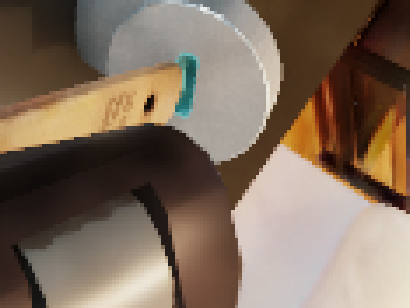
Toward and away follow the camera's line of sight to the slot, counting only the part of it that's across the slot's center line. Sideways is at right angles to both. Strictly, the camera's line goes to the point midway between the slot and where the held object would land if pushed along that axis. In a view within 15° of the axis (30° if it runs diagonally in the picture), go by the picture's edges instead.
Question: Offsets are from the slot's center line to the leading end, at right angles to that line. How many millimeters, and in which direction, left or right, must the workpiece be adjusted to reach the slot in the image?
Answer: 2 mm, right
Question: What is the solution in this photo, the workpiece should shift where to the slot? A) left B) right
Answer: B
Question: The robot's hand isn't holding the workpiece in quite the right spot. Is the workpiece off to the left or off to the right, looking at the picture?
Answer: It's off to the left.
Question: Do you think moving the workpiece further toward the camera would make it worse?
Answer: No
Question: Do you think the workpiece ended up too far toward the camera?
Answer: No
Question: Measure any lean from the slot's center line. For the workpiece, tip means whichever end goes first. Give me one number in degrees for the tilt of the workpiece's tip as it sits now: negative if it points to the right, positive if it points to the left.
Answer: -17°
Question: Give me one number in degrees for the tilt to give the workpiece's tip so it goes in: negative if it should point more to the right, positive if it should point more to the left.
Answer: +17°
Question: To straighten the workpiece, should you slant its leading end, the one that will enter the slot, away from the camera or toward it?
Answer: toward
